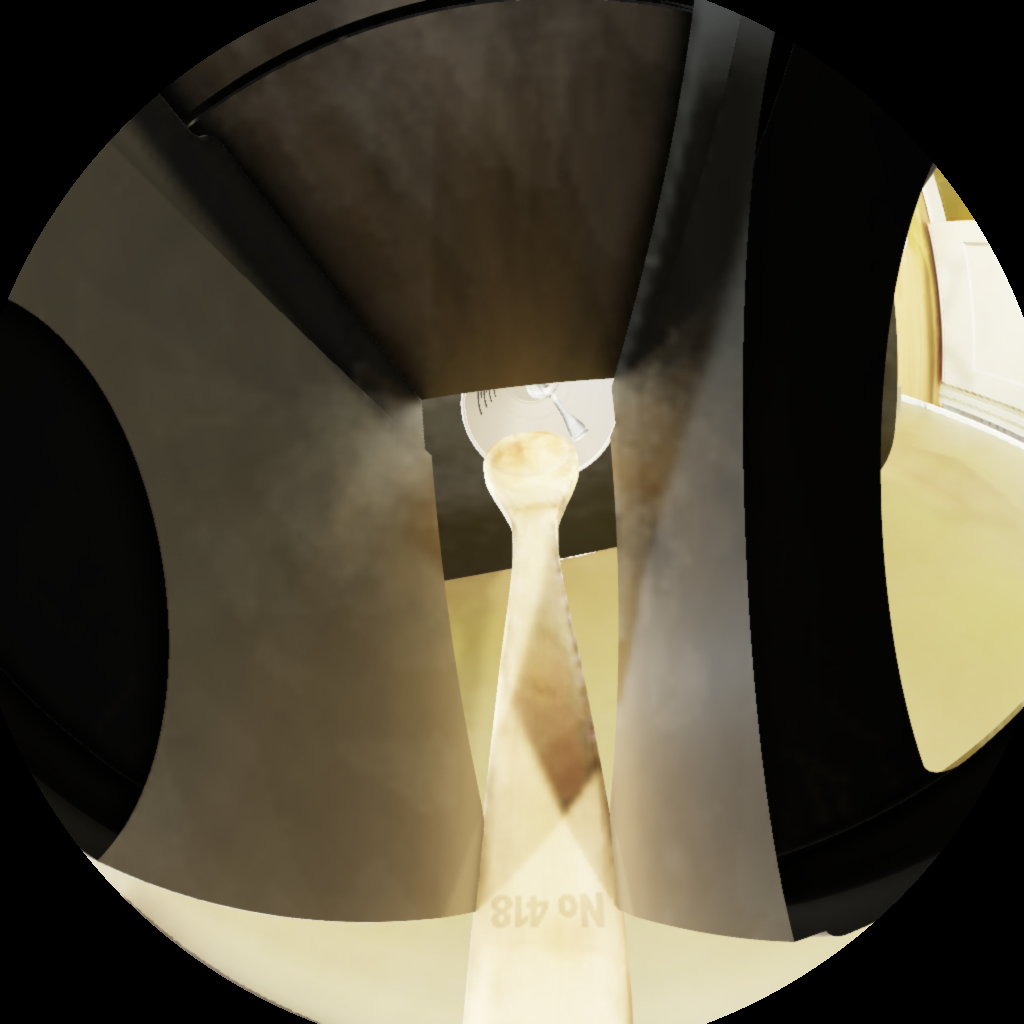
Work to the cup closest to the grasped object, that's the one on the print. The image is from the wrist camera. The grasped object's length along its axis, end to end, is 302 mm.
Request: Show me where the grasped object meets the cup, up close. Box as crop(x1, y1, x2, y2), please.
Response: crop(370, 270, 690, 590)
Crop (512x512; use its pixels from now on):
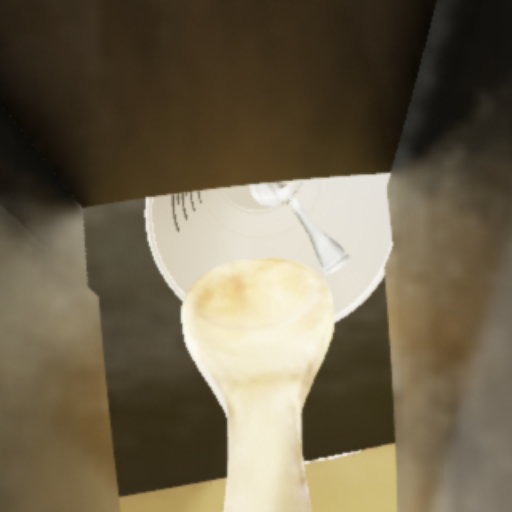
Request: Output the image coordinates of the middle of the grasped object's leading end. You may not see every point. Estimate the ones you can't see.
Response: (253, 266)
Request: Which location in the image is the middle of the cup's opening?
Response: (275, 217)
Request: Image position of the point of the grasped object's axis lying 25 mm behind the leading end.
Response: (254, 286)
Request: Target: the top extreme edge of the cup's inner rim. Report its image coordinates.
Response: (277, 92)
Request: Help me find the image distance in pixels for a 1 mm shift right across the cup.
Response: 2.7
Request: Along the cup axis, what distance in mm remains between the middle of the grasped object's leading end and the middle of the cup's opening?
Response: Hard to tell from nearly end-on: probably 0 to 12 mm. A side view would help.
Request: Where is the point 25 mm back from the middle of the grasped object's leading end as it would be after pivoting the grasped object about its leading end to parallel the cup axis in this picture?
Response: (255, 284)
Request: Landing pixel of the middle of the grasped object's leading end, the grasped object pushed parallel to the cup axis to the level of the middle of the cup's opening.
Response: (252, 260)
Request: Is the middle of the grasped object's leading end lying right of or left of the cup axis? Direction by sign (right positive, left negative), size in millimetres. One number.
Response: -8.6
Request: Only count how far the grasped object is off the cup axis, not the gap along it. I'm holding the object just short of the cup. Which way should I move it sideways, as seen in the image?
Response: Right.
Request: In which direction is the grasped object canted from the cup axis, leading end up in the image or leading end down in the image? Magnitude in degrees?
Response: 2 deg up
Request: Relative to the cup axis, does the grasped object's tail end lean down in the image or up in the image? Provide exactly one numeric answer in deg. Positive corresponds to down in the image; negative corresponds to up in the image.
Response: +2
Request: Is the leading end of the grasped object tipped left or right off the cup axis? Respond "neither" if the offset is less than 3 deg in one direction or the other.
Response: neither
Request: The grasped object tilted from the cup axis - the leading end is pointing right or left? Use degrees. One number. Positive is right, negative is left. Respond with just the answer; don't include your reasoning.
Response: +1
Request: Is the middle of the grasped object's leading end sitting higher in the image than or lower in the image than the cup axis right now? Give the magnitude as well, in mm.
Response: 16.8 mm lower
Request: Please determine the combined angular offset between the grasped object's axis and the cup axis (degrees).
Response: 2
